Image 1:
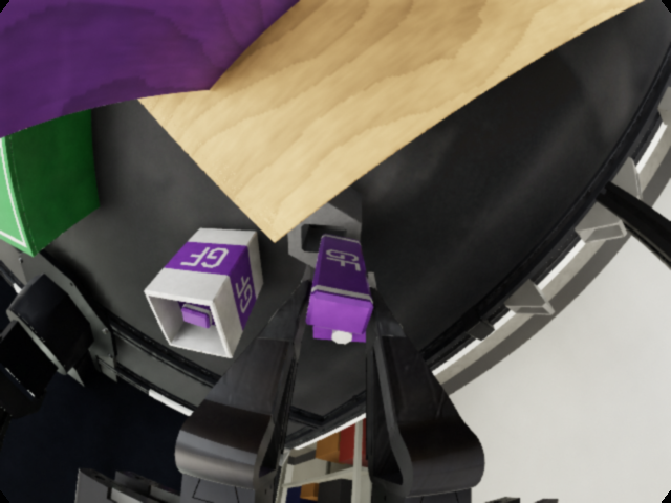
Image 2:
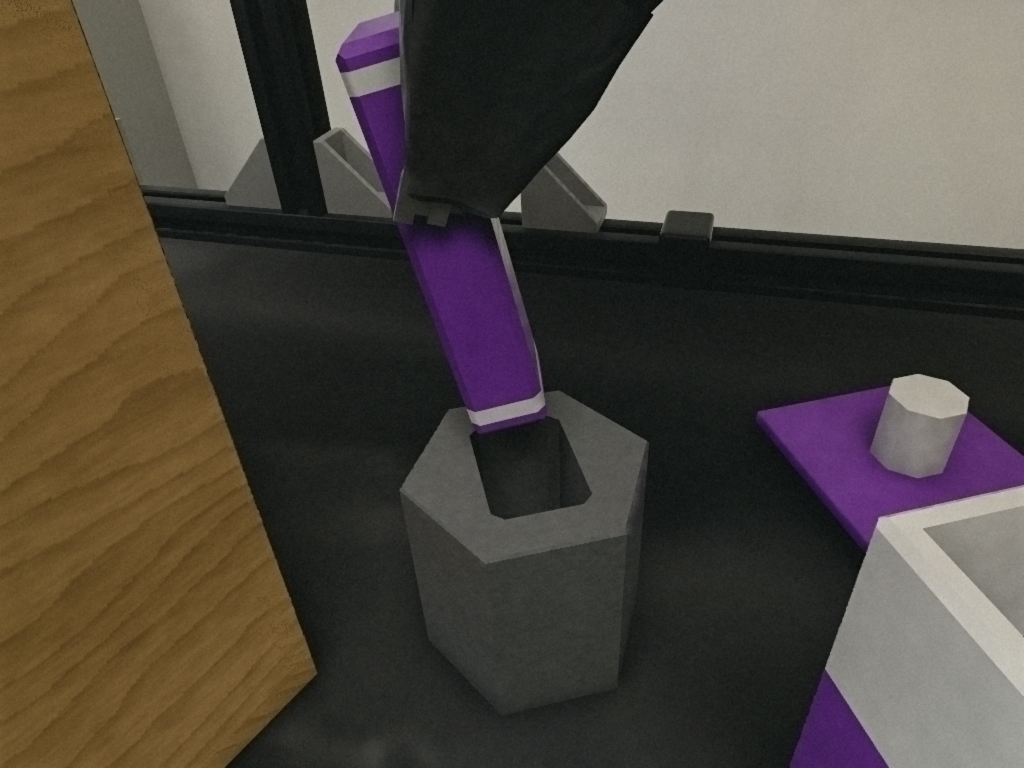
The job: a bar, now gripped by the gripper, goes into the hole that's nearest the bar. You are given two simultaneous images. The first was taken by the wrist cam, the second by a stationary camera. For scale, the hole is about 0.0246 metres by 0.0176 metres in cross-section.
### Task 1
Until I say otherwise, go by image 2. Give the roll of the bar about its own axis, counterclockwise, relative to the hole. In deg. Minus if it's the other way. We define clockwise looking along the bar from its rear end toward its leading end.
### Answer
-9.4

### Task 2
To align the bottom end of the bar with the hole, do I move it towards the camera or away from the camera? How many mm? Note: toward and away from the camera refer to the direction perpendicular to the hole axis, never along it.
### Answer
9 mm towards

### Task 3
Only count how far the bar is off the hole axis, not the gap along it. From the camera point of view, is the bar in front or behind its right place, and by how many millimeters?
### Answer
Behind, 9 mm

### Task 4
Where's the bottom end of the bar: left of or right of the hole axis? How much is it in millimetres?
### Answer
2 mm left

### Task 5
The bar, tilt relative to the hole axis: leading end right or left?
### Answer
Right

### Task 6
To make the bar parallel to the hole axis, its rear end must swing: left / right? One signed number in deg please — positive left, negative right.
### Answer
-11.8

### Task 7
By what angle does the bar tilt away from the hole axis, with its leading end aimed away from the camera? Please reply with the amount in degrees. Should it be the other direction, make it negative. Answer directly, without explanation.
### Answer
-0.8

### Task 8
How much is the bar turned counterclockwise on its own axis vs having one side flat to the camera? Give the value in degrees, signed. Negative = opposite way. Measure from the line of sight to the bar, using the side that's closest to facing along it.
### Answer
-7.7

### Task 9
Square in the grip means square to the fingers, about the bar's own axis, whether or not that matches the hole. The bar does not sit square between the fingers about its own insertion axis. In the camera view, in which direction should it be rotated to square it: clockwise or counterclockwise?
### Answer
Counterclockwise

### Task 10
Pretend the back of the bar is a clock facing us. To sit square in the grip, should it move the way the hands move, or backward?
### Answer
It should move backward, 6.9°.
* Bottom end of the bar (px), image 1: (339,247)
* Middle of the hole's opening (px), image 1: (323,239)
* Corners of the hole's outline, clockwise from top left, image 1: (301,223), (346,226), (344,254), (301,251)
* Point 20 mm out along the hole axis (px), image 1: (318,259)
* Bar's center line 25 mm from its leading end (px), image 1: (339,266)
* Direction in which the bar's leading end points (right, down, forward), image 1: [0.01, -0.35, 0.94]
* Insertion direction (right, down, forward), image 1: [0.07, -0.53, 0.85]
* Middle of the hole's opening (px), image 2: (527,463)
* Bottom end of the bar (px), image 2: (510,398)
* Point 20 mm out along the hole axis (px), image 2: (522,372)
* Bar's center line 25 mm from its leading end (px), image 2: (471,278)
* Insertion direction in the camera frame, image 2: [0.05, 0.81, 0.59]
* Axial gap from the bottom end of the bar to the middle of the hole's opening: 8 mm
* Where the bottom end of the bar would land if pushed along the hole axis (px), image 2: (512,432)
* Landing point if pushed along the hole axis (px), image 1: (340,239)

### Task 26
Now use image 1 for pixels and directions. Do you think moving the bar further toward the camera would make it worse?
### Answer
Yes

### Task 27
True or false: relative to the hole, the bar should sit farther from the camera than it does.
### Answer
True

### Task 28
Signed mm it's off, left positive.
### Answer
-9 mm

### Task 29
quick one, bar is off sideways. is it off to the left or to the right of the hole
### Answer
to the right
